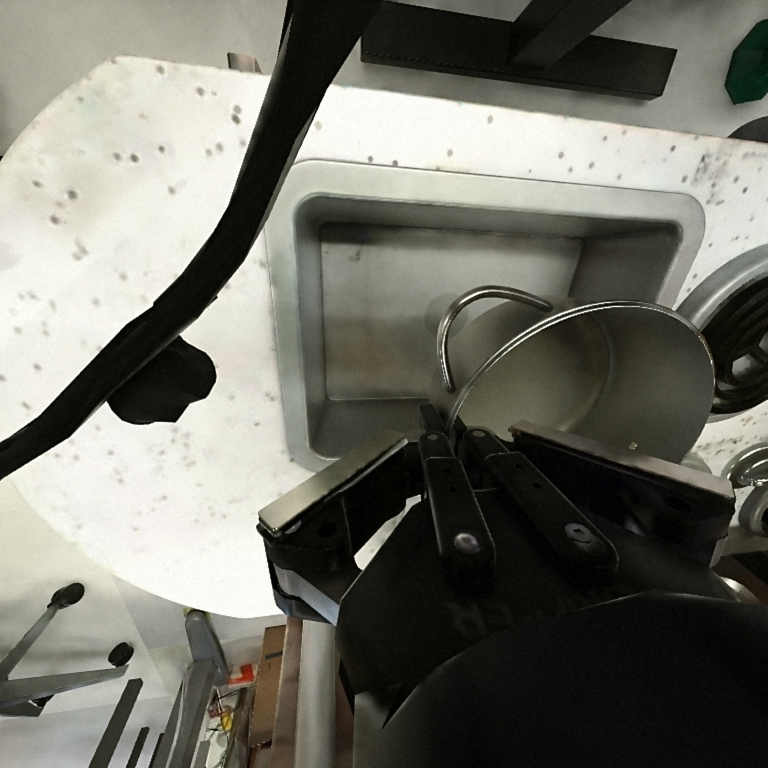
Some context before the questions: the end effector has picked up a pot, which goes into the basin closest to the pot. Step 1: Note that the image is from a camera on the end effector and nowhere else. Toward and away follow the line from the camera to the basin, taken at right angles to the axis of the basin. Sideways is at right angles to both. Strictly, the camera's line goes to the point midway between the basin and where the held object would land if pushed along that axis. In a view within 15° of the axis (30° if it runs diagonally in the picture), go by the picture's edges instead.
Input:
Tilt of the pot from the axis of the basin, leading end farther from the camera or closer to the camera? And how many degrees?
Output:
farther, 3°
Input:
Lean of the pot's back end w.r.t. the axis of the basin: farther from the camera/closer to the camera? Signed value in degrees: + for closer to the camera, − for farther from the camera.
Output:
3
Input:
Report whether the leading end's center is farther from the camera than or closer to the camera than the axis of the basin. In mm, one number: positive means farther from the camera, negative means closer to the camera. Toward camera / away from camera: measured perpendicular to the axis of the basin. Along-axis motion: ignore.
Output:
29
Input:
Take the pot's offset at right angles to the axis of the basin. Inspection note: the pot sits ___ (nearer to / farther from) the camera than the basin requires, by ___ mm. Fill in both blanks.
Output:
Farther from, 29 mm
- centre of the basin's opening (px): [483, 353]
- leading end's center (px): [514, 384]
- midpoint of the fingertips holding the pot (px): [434, 417]
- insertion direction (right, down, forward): [-0.15, -0.43, 0.89]
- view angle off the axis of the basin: 33°
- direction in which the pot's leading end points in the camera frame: [-0.09, -0.43, 0.90]
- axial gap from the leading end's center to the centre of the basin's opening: 9 mm
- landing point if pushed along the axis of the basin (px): [507, 379]
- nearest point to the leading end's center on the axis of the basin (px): [489, 357]
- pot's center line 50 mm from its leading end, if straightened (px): [566, 427]
